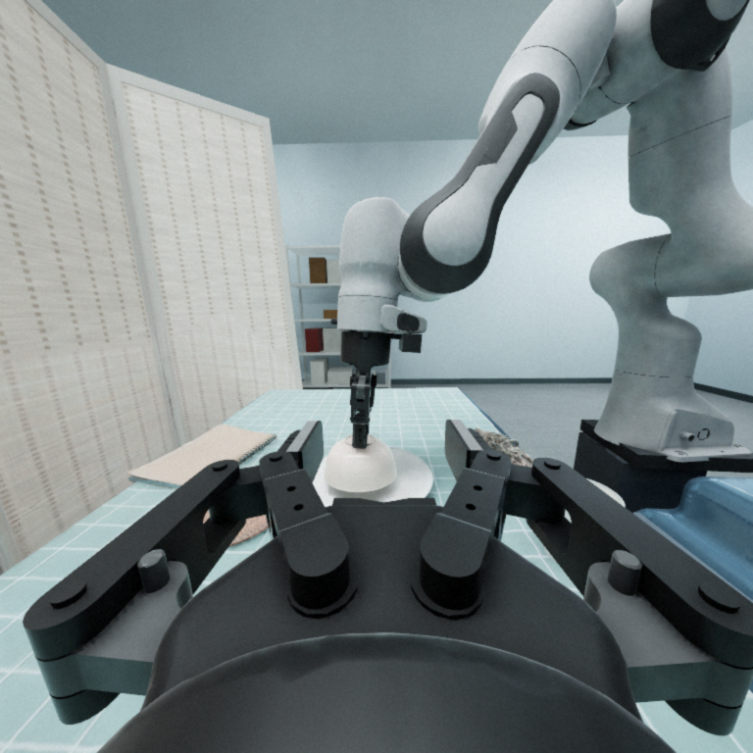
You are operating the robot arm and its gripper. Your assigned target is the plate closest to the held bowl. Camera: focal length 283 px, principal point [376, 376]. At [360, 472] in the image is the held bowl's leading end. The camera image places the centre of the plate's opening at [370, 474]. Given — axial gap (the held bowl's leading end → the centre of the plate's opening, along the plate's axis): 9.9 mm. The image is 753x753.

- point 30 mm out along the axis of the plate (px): [370, 457]
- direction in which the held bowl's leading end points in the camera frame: [0.01, 0.99, 0.14]
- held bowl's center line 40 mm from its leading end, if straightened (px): [359, 450]
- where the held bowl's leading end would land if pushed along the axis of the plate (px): [360, 478]
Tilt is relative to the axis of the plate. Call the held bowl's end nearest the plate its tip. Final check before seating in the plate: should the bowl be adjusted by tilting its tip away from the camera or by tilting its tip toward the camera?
It should be adjusted by tilting its tip 5° away from the camera.
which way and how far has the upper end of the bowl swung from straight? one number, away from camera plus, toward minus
+5°
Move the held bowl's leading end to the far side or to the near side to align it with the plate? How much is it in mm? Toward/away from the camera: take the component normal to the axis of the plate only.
Hard to tell from this view: probably between 0.0 mm and 13.0 mm to the far side. I'd look again from closer, or from another side.
